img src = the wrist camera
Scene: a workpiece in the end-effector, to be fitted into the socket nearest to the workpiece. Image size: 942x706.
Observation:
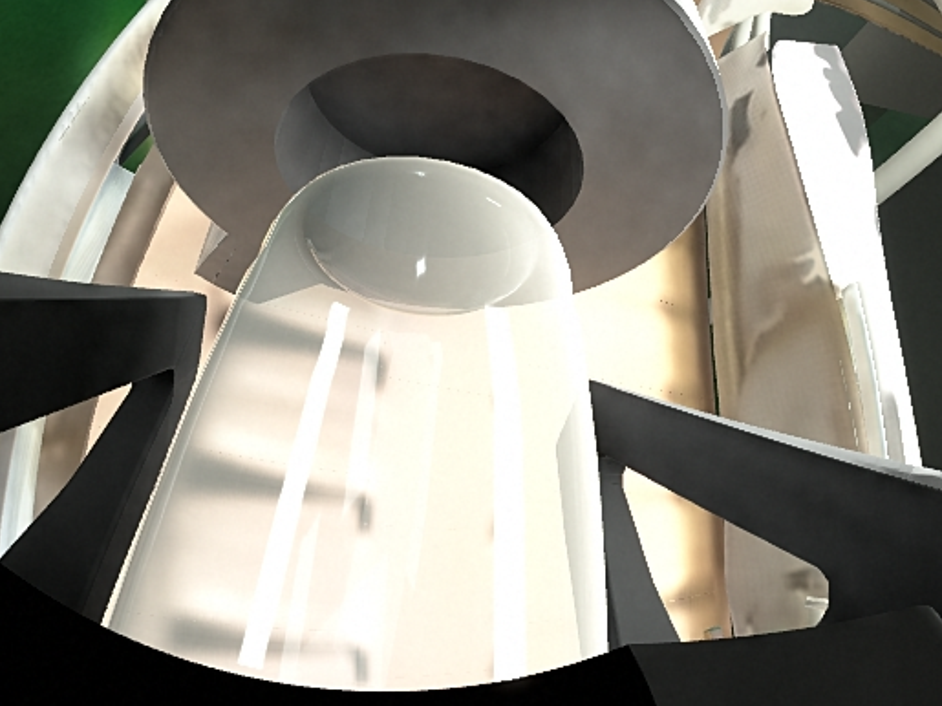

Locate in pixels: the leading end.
(419, 248)
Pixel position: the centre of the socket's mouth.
(426, 175)
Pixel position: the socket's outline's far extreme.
(416, 255)
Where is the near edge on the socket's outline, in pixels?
(441, 54)
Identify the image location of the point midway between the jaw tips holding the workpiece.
(392, 378)
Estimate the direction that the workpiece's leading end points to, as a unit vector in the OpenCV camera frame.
[0.12, -0.79, 0.60]
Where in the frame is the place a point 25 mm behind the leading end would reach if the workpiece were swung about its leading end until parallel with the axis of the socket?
(401, 386)
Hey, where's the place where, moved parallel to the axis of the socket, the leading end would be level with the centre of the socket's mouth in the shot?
(429, 176)
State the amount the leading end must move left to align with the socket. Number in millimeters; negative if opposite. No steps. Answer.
0.5
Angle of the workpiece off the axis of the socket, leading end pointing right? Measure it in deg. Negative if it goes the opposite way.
1
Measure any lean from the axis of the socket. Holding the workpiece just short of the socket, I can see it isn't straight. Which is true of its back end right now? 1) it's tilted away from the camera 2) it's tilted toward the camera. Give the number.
2
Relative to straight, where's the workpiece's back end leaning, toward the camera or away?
It's leaning toward the camera.
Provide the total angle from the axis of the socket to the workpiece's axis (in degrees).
5
